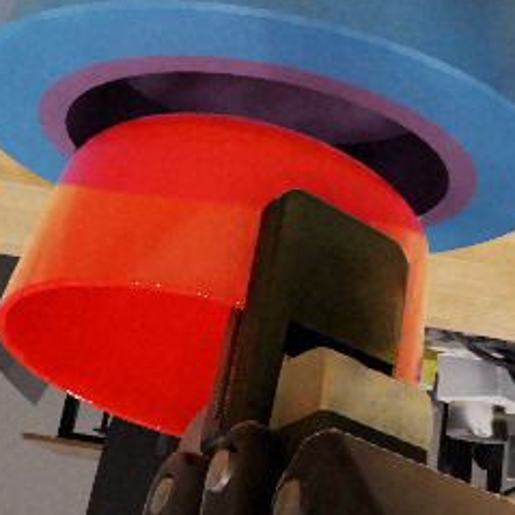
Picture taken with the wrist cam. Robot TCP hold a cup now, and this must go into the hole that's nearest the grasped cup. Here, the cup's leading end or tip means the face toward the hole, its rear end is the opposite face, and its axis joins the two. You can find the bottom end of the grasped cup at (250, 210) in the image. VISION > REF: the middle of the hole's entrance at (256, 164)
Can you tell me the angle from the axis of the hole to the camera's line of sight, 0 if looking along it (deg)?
68
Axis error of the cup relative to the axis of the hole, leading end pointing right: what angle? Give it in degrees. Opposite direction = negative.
4
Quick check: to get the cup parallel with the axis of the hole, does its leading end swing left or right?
left
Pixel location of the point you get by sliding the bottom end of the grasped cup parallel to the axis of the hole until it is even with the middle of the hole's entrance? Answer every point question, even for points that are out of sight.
(257, 170)
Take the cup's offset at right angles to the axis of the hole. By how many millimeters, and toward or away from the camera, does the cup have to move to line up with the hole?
3.0 mm toward the camera.
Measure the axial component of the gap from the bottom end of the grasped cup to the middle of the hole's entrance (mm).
8.2
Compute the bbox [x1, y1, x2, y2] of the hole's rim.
[66, 72, 449, 230]
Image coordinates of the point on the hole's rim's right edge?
(443, 198)
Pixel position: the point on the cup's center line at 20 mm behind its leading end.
(224, 305)
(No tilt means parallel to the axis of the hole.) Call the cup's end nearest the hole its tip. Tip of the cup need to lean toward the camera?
Yes
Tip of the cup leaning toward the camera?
No
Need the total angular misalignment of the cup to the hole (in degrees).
11
